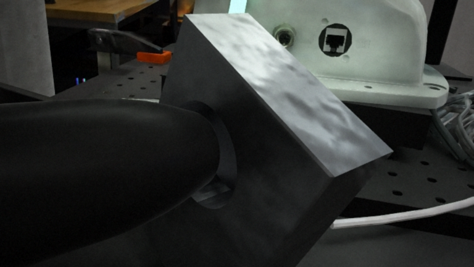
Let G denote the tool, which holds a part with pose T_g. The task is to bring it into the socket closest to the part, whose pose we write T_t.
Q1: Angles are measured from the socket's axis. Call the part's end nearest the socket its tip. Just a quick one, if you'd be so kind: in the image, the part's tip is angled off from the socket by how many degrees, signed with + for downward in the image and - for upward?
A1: +3°
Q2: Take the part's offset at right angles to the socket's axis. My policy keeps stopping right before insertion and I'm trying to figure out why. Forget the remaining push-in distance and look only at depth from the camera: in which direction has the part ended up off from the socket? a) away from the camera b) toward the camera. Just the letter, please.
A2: b
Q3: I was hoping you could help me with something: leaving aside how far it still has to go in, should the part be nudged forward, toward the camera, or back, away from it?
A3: back
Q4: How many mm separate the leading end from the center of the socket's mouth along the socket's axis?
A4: 3 mm
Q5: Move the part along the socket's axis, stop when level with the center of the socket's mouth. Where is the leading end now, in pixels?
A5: (204, 146)
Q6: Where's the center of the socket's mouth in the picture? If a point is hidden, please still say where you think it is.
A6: (200, 155)
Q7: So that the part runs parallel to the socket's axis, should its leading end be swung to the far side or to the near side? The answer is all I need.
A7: Near side
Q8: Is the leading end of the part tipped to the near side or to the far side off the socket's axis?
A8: Far side
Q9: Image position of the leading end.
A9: (197, 148)
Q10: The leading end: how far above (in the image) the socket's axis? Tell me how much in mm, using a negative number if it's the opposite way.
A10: 3
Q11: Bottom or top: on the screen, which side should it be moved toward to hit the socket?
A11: bottom
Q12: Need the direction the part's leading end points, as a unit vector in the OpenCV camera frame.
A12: [0.69, -0.12, 0.71]
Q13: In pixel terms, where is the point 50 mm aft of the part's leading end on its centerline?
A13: (48, 176)
